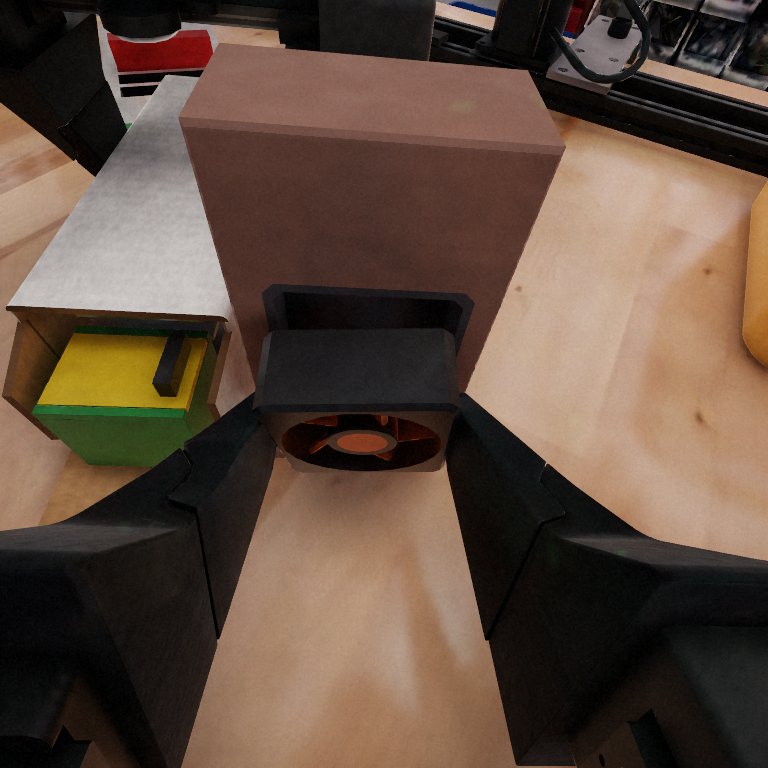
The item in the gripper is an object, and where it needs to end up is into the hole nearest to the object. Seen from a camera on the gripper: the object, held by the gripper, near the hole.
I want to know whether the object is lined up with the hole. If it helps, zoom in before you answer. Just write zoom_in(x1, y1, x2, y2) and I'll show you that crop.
zoom_in(210, 190, 590, 570)
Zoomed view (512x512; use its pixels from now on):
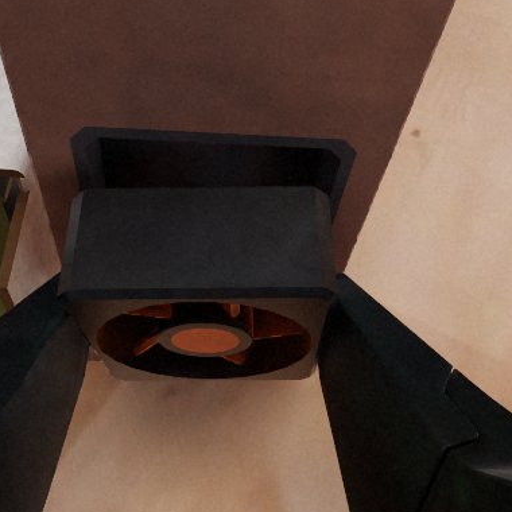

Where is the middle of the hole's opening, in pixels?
(209, 225)

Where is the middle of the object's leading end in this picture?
(208, 247)

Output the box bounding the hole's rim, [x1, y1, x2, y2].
[83, 136, 344, 288]

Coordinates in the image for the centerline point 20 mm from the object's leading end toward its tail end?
(205, 346)

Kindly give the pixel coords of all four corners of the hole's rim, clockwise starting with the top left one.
(83, 136), (344, 149), (300, 288), (108, 282)

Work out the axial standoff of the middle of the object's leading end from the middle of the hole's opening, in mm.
5.1 mm

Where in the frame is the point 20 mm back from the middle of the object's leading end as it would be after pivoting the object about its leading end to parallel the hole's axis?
(206, 341)

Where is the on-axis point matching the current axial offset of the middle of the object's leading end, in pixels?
(209, 246)

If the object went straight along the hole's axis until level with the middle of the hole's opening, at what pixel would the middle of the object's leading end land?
(208, 227)

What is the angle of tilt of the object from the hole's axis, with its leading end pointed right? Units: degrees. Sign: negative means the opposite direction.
1

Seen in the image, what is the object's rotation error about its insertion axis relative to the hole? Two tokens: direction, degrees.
anticlockwise 6

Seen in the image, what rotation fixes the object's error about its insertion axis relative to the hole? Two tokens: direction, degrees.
clockwise 6

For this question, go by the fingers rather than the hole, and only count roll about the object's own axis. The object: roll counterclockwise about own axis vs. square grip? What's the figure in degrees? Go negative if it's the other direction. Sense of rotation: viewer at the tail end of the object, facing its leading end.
7

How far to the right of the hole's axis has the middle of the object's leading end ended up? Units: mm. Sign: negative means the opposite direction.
-0.3

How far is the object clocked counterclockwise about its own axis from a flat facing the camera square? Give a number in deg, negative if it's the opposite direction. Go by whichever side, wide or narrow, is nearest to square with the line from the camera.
5

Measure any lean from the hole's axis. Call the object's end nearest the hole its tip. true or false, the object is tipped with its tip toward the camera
true

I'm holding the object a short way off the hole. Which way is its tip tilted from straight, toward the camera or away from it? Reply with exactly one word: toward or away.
toward
